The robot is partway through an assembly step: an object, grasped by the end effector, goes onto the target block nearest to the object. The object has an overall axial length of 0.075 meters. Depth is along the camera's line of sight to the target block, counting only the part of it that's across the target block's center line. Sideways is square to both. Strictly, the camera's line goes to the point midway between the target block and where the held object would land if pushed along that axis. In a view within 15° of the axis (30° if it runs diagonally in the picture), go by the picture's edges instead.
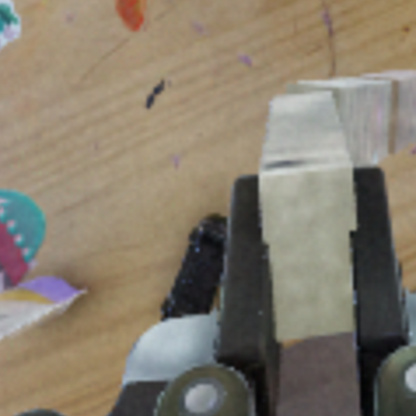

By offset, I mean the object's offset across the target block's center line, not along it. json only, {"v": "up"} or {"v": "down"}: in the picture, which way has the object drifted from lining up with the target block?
{"v": "down"}

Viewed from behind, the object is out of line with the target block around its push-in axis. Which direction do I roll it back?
Clockwise

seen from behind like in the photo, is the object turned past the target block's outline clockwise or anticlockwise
anticlockwise

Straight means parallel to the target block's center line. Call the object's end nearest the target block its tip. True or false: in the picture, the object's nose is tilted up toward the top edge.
True

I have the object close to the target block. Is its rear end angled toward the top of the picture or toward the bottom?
Bottom

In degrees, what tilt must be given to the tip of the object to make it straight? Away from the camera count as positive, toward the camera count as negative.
-14.1°

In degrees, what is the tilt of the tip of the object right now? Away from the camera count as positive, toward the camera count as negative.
+14.1°

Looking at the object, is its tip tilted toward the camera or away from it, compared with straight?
away
